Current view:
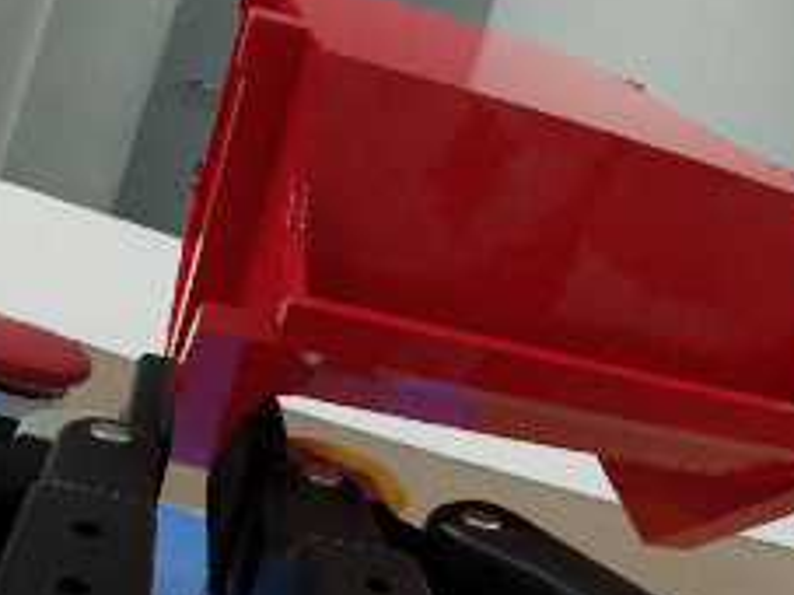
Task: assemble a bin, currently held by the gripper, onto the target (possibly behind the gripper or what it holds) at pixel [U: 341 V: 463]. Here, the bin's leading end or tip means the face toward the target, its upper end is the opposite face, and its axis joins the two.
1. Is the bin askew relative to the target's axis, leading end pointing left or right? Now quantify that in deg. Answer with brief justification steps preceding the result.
Leading end at x=392, y=339
50 mm back along its center line: x=456, y=150
If it were straight, that would be at x=459, y=147
The difference has a component of 1.3 px left
At about 4.18 px/mm, that's 1.3 / 4.18 = 0.3 mm
Its upper end leans asin(0.3 / 50) = 0° that way
So: 0 degrees

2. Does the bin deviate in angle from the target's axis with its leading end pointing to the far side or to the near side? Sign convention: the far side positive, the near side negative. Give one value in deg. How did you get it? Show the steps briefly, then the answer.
If it were straight, the bin would be seen about 80° from end-on
It's seen about 66° from end-on
Its upper end leans 80 - 66 = 14° to the near side, so its leading end points to the far side
So: 14
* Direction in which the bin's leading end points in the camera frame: [-0.22, 0.91, 0.35]
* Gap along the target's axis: 33.7 mm
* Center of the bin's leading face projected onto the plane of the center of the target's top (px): x=345, y=461
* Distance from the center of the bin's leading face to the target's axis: 3.4 mm
